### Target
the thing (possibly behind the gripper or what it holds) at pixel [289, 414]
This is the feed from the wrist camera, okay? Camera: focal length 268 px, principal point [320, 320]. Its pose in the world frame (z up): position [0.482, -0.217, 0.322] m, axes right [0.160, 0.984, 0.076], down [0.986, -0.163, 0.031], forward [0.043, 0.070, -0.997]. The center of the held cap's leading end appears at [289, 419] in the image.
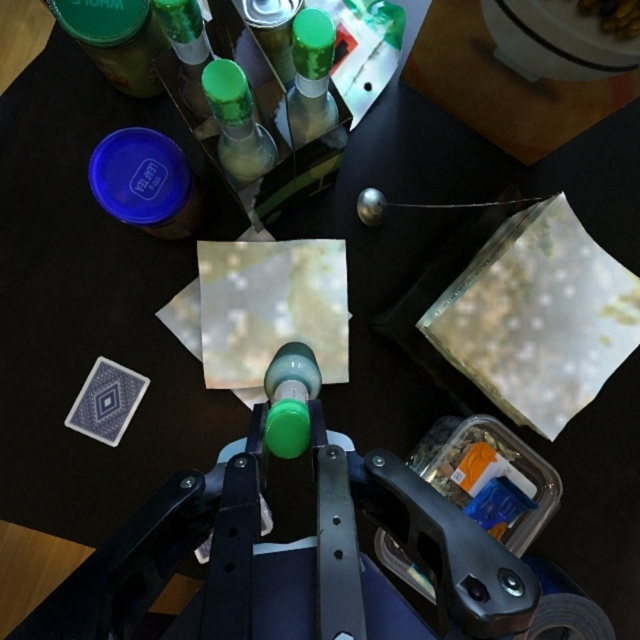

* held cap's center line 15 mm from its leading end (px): [288, 431]
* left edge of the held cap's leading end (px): [267, 418]
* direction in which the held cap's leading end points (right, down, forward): [-0.08, -0.03, 1.00]
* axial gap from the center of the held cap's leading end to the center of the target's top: 2.0 mm
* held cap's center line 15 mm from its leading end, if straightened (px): [288, 431]
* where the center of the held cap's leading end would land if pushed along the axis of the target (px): [289, 418]
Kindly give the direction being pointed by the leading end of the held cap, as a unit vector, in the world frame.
[0.01, 0.00, -1.00]
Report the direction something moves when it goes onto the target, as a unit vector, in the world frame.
[0.00, 0.00, -1.00]
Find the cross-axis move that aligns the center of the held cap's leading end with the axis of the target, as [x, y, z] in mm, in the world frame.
[-2.4, 0.4, 0.0]
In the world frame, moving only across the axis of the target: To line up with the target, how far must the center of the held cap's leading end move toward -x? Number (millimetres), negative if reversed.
+2.4
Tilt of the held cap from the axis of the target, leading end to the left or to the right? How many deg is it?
0 deg
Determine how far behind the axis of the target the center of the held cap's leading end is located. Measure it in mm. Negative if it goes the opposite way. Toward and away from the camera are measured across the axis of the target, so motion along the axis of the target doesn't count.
+2.4
